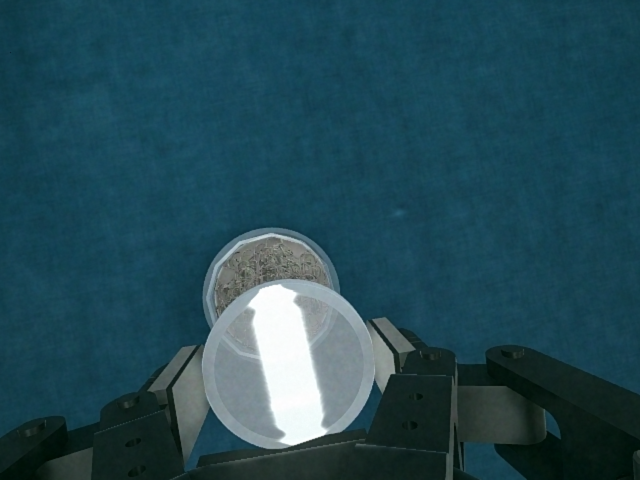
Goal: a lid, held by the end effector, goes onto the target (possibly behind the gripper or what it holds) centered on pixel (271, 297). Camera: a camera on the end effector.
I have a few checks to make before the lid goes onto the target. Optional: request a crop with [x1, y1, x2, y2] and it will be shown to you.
[110, 110, 480, 480]
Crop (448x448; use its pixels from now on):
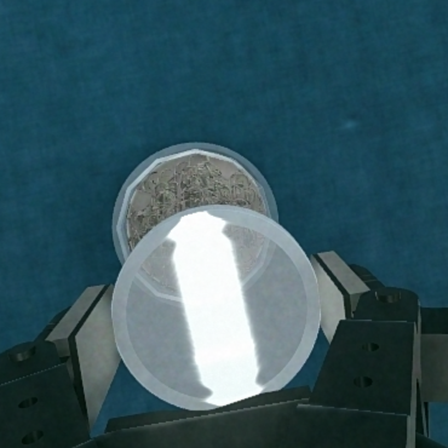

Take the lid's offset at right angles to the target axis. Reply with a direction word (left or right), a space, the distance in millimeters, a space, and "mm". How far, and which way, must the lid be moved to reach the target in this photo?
left 8 mm

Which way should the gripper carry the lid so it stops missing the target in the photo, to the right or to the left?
It should carry it to the left.

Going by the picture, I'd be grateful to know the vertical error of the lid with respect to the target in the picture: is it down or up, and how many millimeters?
Down, 20 mm
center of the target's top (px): (195, 226)
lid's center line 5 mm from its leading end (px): (218, 310)
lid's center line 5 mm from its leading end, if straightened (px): (217, 308)
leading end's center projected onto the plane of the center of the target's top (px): (218, 286)
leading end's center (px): (217, 303)

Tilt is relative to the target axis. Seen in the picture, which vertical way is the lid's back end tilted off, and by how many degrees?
Down, 6°

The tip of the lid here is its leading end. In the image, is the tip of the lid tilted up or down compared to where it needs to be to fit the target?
up
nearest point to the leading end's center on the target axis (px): (192, 235)
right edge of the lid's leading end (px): (316, 300)
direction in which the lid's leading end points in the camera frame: [-0.09, -0.08, 0.99]
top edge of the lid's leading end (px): (218, 204)

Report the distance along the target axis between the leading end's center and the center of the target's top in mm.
Can't tell exactly when looking along the axis: probably 6 to 23 mm. A look from the side would settle it.
